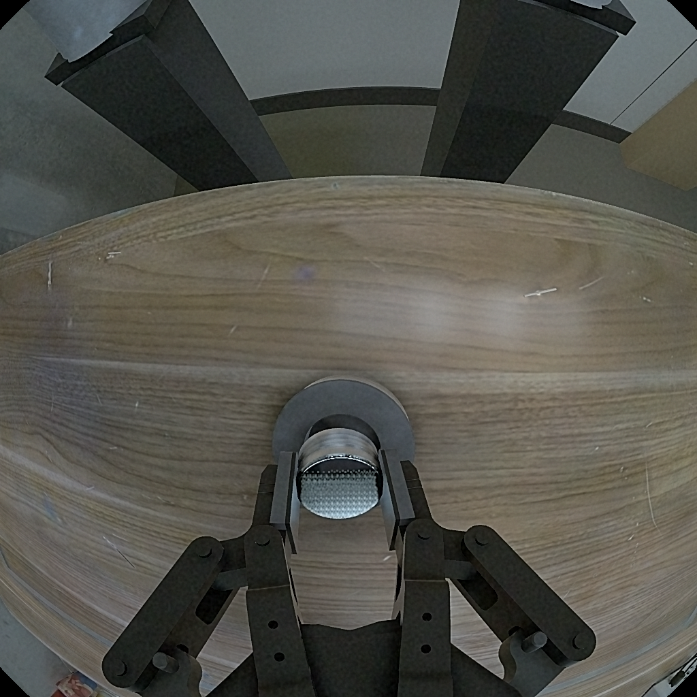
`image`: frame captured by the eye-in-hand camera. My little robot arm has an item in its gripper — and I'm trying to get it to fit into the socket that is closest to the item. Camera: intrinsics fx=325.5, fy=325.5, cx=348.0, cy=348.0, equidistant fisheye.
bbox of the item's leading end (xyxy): [297, 428, 378, 490]

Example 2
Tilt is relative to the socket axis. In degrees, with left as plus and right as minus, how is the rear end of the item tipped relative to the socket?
-13°

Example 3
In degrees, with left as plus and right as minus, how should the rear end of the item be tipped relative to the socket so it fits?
+13°
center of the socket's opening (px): [341, 451]
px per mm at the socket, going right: 2.1
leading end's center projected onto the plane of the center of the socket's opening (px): [341, 451]
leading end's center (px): [338, 461]
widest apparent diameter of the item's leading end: 80 px
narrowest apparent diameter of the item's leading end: 62 px
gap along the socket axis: 12.8 mm

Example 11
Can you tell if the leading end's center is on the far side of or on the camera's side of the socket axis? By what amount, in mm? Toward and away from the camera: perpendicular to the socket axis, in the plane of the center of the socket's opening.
0.3 mm to the far side

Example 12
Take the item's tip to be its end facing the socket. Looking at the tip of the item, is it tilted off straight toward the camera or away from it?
Toward

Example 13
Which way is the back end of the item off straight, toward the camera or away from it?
Away from the camera, by 13°.
